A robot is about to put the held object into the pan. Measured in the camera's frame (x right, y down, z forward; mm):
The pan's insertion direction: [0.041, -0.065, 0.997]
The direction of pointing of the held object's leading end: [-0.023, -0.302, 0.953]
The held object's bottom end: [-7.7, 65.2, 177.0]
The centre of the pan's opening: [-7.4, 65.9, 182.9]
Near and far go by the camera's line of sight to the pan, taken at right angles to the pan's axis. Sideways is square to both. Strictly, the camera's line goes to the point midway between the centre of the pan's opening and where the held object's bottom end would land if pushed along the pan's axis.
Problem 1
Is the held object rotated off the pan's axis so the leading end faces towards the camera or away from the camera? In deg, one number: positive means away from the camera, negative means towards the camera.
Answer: -13
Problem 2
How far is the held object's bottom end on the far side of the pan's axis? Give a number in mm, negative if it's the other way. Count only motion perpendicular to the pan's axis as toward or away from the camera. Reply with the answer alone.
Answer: -1.0
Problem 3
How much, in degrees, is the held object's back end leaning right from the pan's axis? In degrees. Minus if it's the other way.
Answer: 6
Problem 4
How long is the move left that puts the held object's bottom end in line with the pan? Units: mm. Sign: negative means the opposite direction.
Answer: -0.3
